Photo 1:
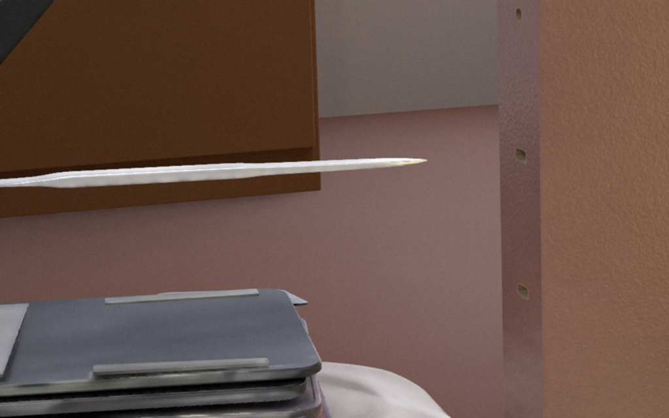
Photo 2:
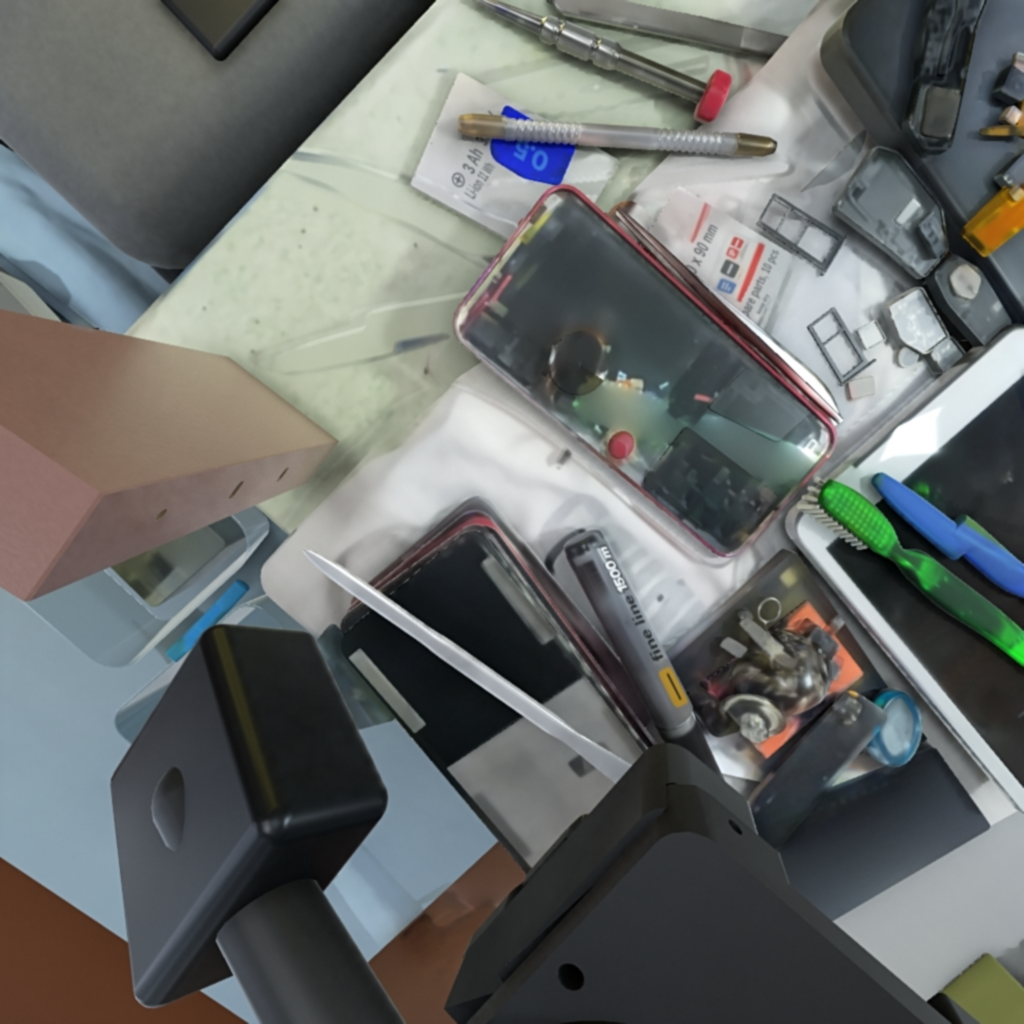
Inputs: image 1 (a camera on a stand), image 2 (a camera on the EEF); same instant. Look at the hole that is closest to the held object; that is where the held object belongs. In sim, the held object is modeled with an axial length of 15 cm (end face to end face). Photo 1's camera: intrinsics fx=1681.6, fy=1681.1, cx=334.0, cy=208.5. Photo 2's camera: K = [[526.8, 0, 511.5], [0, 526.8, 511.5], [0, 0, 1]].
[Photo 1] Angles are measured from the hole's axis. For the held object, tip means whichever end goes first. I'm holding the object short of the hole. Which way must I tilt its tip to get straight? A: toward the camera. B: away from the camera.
A
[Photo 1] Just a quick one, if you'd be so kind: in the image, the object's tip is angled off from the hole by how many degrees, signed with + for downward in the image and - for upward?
+3.1°
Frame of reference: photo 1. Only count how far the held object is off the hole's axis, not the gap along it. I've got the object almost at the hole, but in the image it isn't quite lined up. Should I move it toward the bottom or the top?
bottom
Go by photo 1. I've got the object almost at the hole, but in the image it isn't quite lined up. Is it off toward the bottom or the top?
top
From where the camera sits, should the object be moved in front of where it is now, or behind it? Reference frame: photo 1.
in front
